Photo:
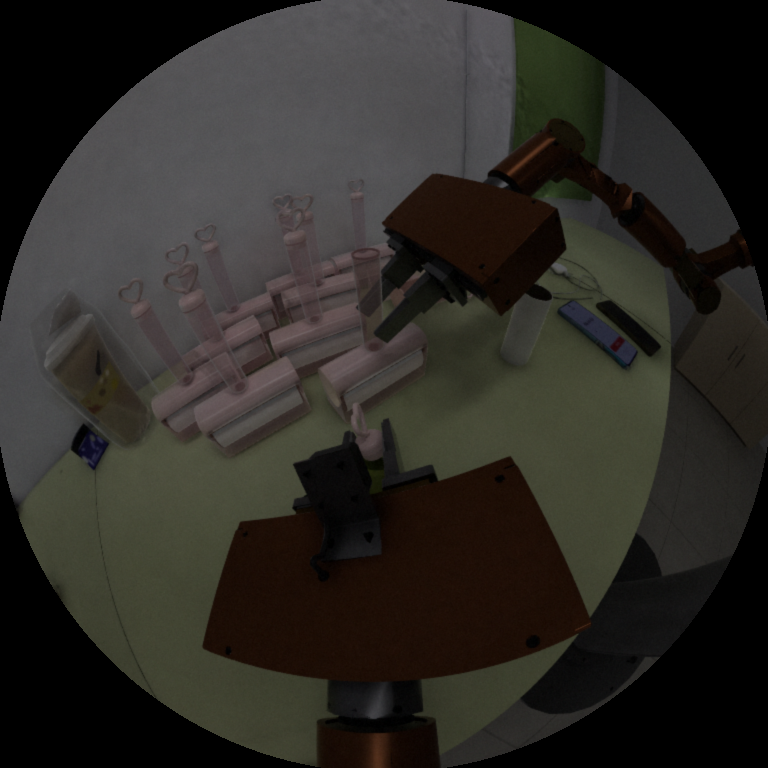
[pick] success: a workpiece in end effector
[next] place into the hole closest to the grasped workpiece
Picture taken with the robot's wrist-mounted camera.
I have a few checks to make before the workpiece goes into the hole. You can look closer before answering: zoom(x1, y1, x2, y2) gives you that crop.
zoom(330, 370, 430, 470)
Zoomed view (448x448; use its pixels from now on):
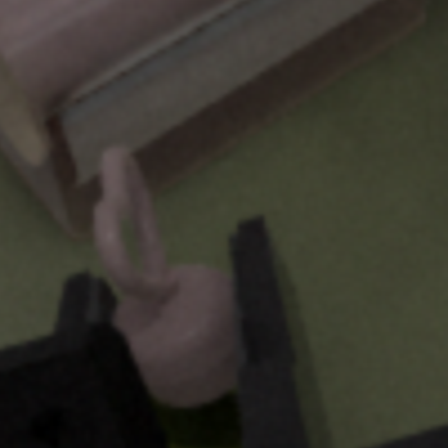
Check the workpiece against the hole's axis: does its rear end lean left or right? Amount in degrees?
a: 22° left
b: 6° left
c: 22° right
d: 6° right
a
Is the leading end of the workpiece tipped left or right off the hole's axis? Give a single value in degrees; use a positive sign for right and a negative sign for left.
+22
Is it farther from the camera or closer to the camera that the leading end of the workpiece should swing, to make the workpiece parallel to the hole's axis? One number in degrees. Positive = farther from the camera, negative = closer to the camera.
-17
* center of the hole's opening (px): [206, 418]
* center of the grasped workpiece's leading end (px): [201, 366]
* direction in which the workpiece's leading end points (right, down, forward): [0.35, 0.83, 0.43]
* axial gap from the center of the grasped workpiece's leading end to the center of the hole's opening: 11 mm
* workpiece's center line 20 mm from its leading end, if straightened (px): [202, 253]
